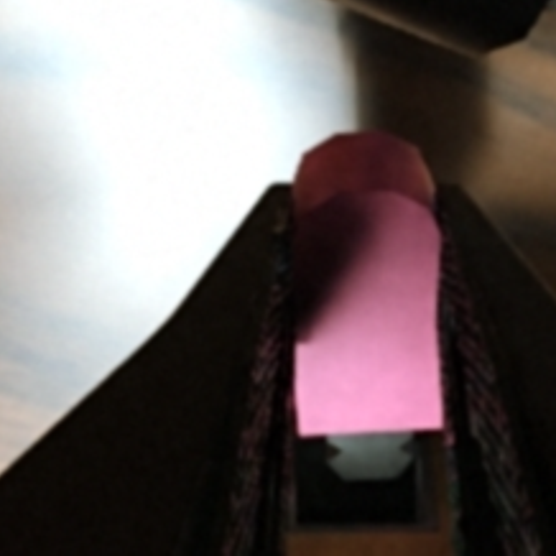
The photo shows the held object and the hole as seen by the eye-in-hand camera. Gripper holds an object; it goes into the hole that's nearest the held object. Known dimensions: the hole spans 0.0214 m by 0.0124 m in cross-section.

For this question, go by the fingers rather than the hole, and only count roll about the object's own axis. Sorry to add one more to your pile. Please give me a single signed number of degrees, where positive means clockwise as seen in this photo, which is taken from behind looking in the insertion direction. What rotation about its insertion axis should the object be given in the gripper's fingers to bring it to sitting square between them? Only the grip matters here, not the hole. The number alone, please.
3

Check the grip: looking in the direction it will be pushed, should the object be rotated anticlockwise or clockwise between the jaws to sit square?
It should be rotated clockwise between the jaws.

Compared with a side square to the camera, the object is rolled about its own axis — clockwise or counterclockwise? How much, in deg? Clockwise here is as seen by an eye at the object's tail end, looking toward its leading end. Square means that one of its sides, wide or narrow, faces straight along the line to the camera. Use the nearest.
3 degrees counterclockwise

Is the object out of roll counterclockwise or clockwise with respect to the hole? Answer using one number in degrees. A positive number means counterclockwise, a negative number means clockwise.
2

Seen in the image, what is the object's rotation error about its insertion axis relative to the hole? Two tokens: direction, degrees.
anticlockwise 2

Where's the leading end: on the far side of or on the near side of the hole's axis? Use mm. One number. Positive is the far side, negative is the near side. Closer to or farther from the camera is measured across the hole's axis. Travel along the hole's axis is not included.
-1.9

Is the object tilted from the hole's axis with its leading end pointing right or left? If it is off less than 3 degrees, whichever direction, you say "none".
none

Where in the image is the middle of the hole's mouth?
[355, 480]

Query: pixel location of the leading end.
[369, 463]

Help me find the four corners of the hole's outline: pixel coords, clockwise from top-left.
[291, 441], [417, 440], [426, 523], [287, 524]

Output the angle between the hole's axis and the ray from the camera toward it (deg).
30

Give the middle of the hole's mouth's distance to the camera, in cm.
14.4 cm

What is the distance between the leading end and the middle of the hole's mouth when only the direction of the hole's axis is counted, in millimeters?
7.6

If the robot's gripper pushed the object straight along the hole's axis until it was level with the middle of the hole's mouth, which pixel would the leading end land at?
[370, 493]

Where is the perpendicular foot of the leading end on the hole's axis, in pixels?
[354, 449]
